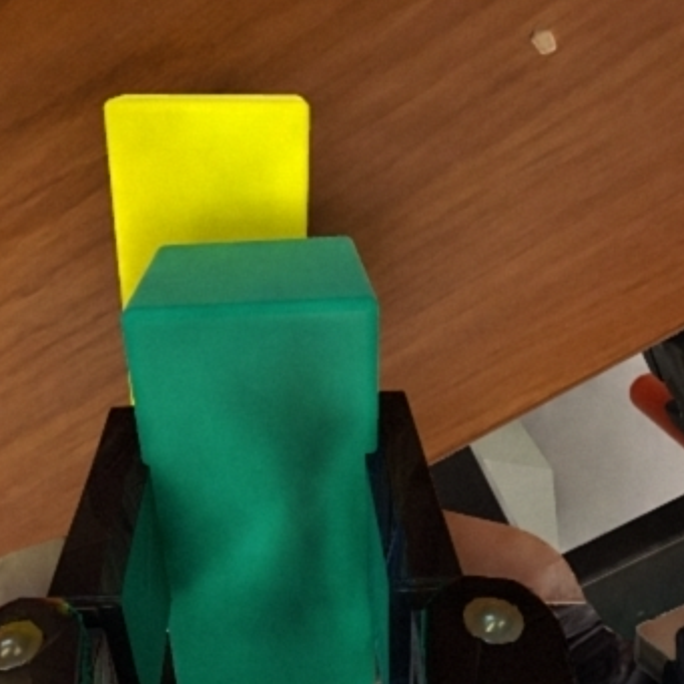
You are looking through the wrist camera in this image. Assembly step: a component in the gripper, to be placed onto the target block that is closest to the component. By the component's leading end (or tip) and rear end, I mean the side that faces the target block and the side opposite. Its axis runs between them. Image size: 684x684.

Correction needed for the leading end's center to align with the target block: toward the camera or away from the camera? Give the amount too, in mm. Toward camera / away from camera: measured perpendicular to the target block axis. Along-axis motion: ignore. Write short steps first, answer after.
Leading end at (266, 419), target block at (216, 388)
Gap along the axis ≈ 4.0 mm
Pushed straight on, it lands at (266, 408)
Its miss has a component of 16.2 px away from the camera
Scale that way ≈ 5.32 px/mm
Offset = 16.2 / 5.32 = 3.0 mm
=> 3.0 mm toward
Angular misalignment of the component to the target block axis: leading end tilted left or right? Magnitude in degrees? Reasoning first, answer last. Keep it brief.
Leading end at (266, 419)
20 mm back along its center line: (265, 487)
If it were straight, that would be at (266, 487)
The difference has a component of 0.6 px left
At about 7.19 px/mm, that's 0.6 / 7.19 = 0.1 mm
Its rear end leans asin(0.1 / 20) = 0° that way
=> 0 deg
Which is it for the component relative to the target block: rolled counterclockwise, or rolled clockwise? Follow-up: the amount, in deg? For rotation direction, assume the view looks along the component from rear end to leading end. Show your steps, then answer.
Across its leading end, its midline runs from (179, 423) to (353, 414)
Matched to the target block, that would run from (178, 419) to (353, 419)
So it's rolled about 3° counterclockwise
=> 3 deg counterclockwise
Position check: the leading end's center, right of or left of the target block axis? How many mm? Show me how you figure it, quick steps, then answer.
Leading end at (266, 419), target block at (216, 388)
Gap along the axis ≈ 4.0 mm
Pushed straight on, it lands at (266, 408)
Its miss has a component of 51.3 px right
Scale that way ≈ 5.96 px/mm
Offset = 51.3 / 5.96 = 8.6 mm
=> 8.6 mm right
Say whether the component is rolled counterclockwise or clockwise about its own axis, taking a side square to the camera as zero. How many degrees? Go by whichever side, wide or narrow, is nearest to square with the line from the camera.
4 deg counterclockwise
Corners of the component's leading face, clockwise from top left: (156, 243), (352, 233), (354, 560), (197, 568)
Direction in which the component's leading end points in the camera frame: [-0.02, -0.42, 0.91]
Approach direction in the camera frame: [-0.02, -0.43, 0.90]
